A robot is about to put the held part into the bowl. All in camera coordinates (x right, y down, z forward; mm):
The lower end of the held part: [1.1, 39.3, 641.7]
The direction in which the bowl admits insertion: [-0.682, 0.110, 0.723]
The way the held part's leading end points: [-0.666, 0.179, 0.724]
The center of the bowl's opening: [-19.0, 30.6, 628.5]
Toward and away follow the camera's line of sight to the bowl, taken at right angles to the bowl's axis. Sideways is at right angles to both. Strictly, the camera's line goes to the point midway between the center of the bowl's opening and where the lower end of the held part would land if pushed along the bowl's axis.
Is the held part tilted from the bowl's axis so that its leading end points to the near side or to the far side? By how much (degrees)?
1° to the far side
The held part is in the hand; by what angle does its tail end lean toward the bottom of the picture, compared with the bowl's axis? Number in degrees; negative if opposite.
-4
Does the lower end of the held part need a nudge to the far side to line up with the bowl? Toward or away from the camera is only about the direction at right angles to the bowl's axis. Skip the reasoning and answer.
No
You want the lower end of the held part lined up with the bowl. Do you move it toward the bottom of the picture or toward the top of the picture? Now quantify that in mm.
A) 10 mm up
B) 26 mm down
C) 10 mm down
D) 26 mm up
A
